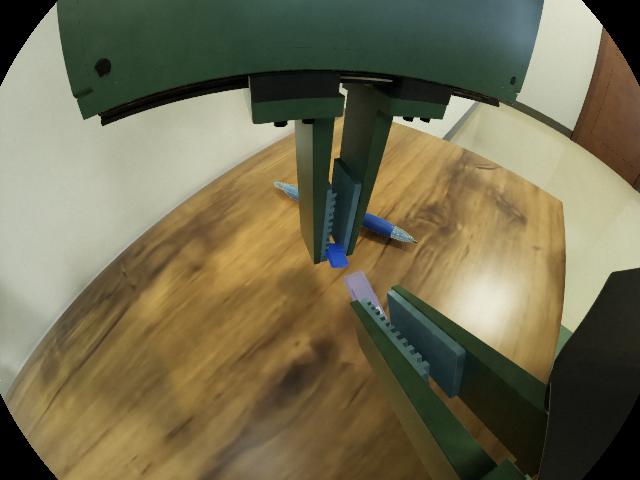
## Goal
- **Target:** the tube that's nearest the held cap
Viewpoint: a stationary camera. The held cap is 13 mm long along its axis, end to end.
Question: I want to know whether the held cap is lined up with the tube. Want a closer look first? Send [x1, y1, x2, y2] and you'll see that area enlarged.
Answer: [300, 210, 400, 310]
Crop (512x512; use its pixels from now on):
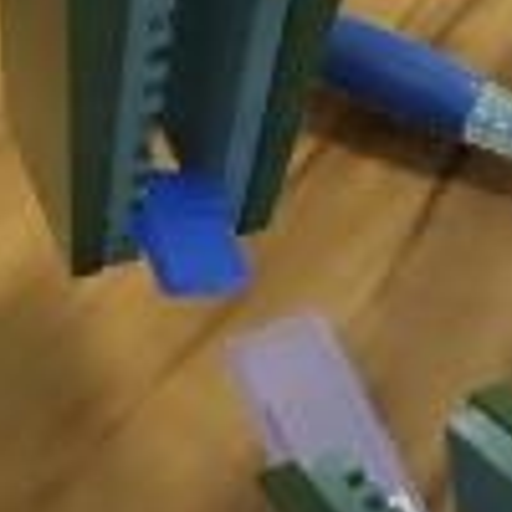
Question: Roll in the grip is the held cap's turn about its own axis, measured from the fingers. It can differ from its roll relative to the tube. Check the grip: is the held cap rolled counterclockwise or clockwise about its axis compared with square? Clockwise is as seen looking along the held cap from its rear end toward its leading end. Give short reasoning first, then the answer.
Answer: Across its leading end, its midline runs from (168, 288) to (245, 284)
Square in the fingers, that would run from (162, 298) to (251, 275)
So it's rolled about 21° counterclockwise
=> counterclockwise
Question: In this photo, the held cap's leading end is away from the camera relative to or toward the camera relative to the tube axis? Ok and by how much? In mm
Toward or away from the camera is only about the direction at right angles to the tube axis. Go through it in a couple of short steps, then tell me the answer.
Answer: Leading end at (207, 286), tube at (271, 334)
Gap along the axis ≈ 3.3 mm
Pushed straight in, it lands at (220, 313)
Its miss has a component of 40.7 px toward the camera
Scale that way ≈ 4.8 px/mm
Offset = 40.7 / 4.8 = 8.5 mm
=> toward, 8.5 mm
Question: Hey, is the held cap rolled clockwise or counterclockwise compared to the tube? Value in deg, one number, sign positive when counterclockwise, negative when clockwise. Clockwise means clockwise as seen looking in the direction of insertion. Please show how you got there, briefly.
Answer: Across its leading end, its midline runs from (168, 288) to (245, 284)
Matched to the tube, that would run from (162, 301) to (252, 272)
So it's rolled about 29° counterclockwise
=> 29
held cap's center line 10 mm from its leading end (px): (172, 203)
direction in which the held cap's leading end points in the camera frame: [0.32, 0.78, -0.53]
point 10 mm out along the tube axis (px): (234, 258)
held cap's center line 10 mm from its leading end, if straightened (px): (171, 209)
